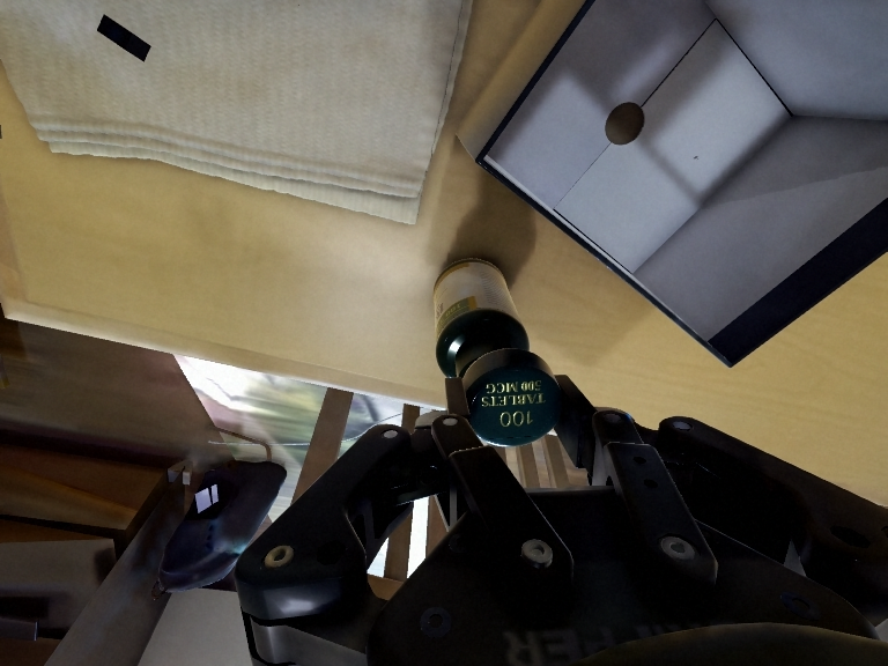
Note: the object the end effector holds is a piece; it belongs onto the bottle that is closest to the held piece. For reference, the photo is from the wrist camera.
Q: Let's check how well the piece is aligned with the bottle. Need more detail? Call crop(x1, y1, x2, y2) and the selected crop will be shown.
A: crop(440, 260, 620, 440)
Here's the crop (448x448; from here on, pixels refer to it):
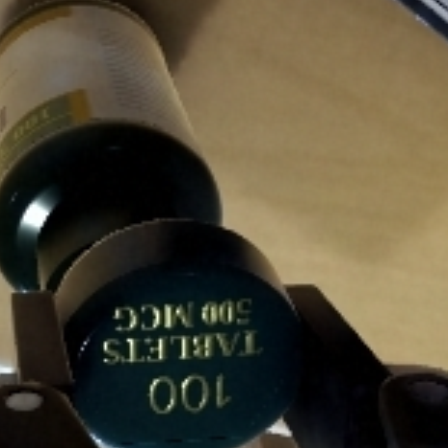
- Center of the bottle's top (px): [121, 300]
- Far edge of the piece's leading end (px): [187, 403]
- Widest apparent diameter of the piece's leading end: 234 px
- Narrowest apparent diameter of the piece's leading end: 188 px
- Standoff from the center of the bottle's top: 20 mm
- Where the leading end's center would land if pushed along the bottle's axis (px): [147, 247]
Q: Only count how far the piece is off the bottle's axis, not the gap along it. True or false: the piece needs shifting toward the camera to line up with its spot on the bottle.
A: False
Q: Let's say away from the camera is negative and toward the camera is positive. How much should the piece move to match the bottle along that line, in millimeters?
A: -11 mm
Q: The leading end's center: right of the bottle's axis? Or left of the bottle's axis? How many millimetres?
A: Right, 7 mm
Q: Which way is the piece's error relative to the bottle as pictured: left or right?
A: Right
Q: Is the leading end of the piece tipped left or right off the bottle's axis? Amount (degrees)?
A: Right, 1°
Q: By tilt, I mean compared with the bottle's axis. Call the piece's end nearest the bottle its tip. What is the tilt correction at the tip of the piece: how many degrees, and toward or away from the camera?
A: 4° toward the camera
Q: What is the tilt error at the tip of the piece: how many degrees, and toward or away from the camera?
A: 4° away from the camera
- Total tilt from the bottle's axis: 5°
